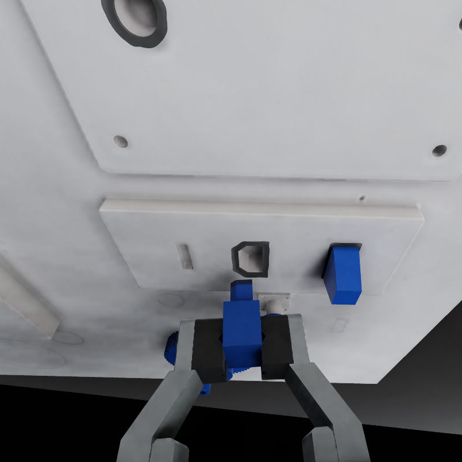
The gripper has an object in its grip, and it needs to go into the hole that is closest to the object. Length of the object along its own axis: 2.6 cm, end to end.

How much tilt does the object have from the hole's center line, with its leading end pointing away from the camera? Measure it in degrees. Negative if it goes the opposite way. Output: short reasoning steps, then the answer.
Leading end at (241, 291)
20 mm back along its center line: (242, 340)
If it were straight, that would be at (238, 340)
The difference has a component of 0.4 px away from the camera
At about 1.21 px/mm, that's 0.4 / 1.21 = 0.3 mm
Its rear end leans asin(0.3 / 20) = 1° that way, so its leading end points towards the camera
Answer: -1
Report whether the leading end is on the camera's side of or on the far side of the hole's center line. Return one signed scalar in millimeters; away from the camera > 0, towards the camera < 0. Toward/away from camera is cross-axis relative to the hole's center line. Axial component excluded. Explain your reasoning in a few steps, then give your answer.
Leading end at (241, 291), hole at (250, 260)
Gap along the axis ≈ 13.5 mm
Pushed straight in, it lands at (244, 264)
Its miss has a component of 4.6 px away from the camera
Scale that way ≈ 1.49 px/mm
Offset = 4.6 / 1.49 = 3.1 mm
Answer: +3.1
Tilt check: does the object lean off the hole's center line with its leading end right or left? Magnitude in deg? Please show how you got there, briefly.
Leading end at (241, 291)
20 mm back along its center line: (242, 340)
If it were straight, that would be at (238, 340)
The difference has a component of 4.9 px right
At about 2.87 px/mm, that's 4.9 / 2.87 = 1.7 mm
Its rear end leans asin(1.7 / 20) = 5° that way, so its leading end points left
Answer: 5° left
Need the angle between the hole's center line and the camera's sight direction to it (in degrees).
51
